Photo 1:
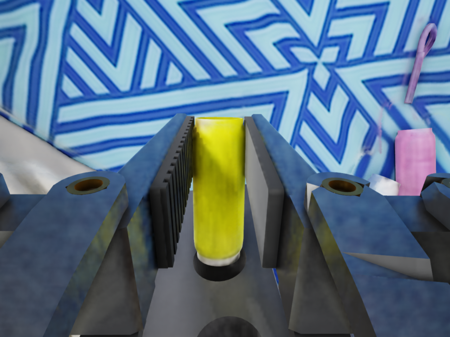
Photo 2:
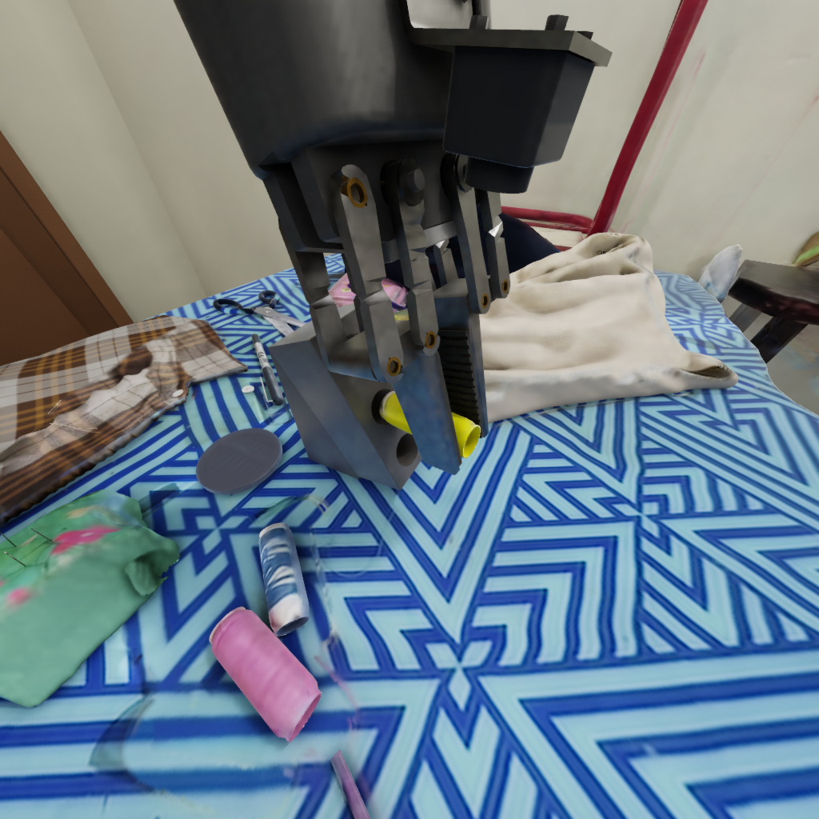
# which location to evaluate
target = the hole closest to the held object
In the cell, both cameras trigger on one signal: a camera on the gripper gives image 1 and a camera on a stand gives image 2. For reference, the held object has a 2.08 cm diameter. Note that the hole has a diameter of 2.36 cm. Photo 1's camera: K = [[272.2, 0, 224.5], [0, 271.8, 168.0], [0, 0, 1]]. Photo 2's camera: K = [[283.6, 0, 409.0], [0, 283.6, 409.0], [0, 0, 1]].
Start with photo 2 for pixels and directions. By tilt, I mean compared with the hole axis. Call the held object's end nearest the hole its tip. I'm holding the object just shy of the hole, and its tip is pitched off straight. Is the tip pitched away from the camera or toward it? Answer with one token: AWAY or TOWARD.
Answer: TOWARD

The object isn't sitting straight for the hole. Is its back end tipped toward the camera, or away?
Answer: Away

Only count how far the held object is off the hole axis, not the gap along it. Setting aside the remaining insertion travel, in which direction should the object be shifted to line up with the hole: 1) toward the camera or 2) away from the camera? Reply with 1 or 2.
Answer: 2

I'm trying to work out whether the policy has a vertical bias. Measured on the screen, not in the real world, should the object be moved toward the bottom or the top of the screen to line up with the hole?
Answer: Bottom

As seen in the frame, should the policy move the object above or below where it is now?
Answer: Below

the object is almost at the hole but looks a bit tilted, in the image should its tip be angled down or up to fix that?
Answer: its tip should be angled down.

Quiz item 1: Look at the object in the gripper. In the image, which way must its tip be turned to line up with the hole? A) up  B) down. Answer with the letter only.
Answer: B

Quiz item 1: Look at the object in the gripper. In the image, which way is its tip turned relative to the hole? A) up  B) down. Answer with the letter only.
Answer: A
